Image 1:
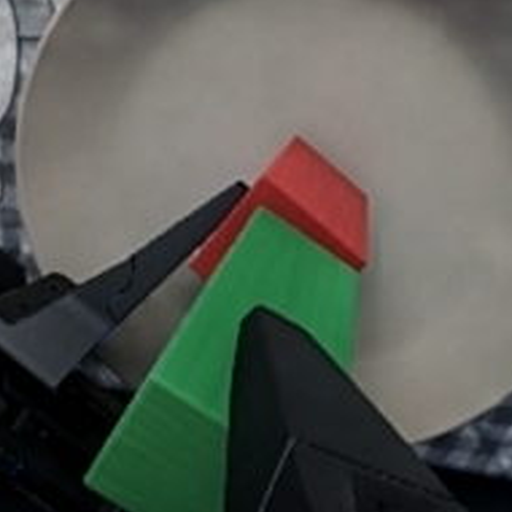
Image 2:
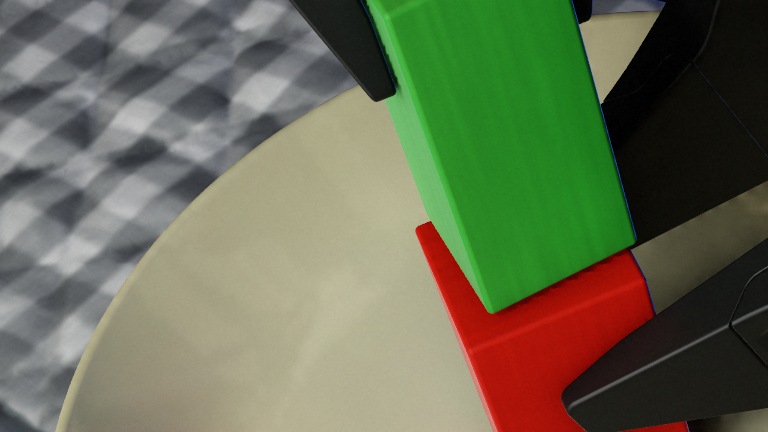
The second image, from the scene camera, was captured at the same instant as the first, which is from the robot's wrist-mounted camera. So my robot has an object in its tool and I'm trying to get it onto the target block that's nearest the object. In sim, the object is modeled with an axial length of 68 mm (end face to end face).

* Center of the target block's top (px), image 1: (274, 265)
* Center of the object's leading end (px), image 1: (278, 281)
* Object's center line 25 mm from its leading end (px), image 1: (258, 333)
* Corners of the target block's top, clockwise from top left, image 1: (263, 173), (369, 264), (283, 345), (186, 267)
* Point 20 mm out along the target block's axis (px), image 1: (258, 303)
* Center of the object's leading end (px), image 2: (530, 229)
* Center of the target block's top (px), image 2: (526, 250)
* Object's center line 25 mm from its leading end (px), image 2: (497, 126)
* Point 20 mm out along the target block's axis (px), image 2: (500, 170)
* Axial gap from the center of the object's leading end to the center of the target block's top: 1.2 mm
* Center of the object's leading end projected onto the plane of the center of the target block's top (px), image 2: (531, 233)
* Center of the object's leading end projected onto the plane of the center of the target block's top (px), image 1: (279, 279)

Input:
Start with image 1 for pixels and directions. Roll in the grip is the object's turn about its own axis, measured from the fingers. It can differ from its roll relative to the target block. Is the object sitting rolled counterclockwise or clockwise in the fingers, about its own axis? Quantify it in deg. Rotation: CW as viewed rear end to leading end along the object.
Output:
Counterclockwise, 7°

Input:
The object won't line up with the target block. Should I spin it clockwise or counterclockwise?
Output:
Spin it 6° clockwise.

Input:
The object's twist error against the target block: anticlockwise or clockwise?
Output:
The twist error is anticlockwise.

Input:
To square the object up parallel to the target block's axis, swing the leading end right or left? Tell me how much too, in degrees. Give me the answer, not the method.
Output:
0°

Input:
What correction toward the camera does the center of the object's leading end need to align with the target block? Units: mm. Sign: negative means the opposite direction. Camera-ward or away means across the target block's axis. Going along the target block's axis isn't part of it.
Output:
+3.1

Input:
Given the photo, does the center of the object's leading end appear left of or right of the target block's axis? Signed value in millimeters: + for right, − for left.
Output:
+2.4
